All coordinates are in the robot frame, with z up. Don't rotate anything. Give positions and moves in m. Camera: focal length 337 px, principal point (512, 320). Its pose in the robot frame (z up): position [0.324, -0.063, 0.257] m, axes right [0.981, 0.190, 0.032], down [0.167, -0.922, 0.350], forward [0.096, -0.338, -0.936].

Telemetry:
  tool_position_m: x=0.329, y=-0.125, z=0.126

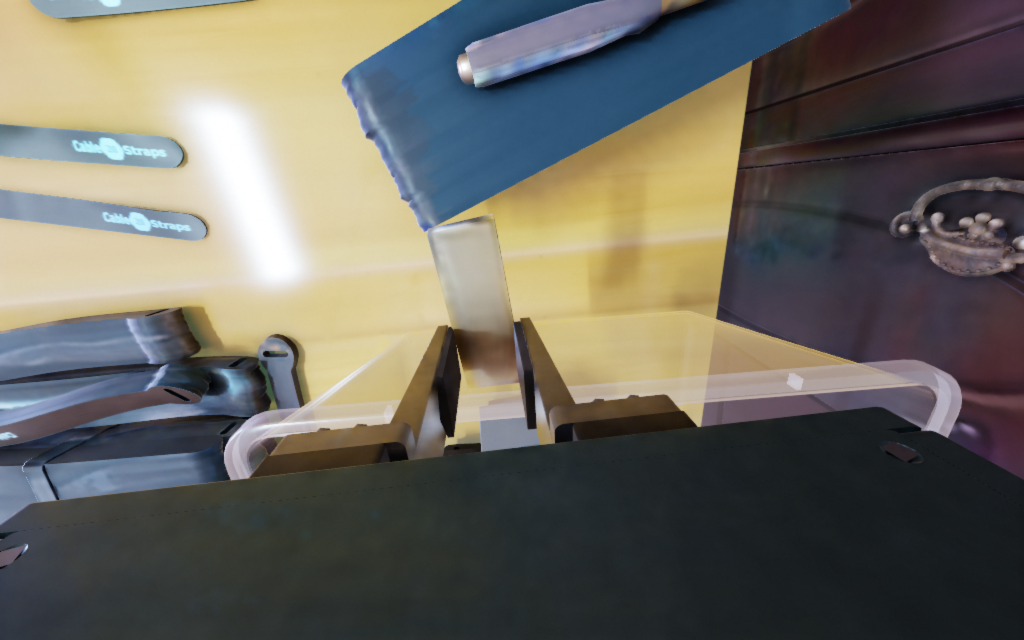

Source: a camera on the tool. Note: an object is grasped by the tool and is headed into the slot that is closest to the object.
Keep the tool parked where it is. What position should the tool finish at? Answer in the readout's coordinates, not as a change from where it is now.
x=0.329, y=-0.125, z=0.126
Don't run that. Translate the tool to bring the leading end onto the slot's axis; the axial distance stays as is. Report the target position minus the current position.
x=-0.002, y=-0.002, z=0.003
